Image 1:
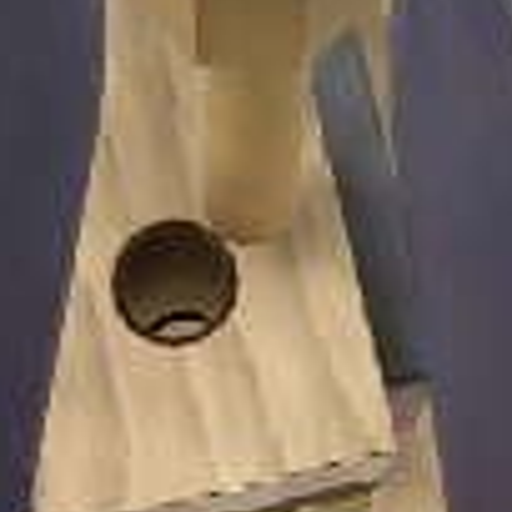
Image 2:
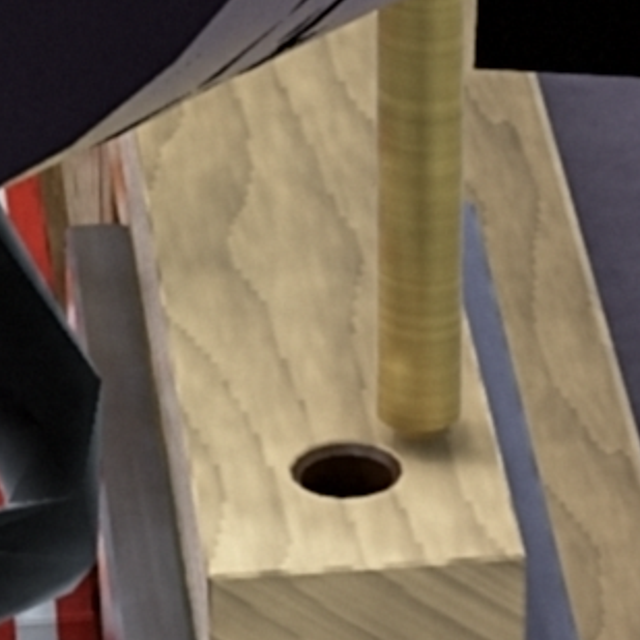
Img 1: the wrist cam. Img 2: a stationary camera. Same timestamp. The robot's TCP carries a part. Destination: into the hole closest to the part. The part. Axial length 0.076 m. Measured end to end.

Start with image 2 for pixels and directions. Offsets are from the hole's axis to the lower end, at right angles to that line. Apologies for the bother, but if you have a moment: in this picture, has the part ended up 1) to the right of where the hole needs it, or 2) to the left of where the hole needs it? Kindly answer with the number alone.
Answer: 1
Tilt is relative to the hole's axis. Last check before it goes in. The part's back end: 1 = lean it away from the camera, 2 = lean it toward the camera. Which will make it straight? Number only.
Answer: 2
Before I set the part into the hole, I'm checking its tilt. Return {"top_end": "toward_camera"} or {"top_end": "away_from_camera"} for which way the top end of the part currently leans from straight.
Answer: {"top_end": "away_from_camera"}
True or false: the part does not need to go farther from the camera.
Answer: True
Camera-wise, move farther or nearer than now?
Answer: Nearer
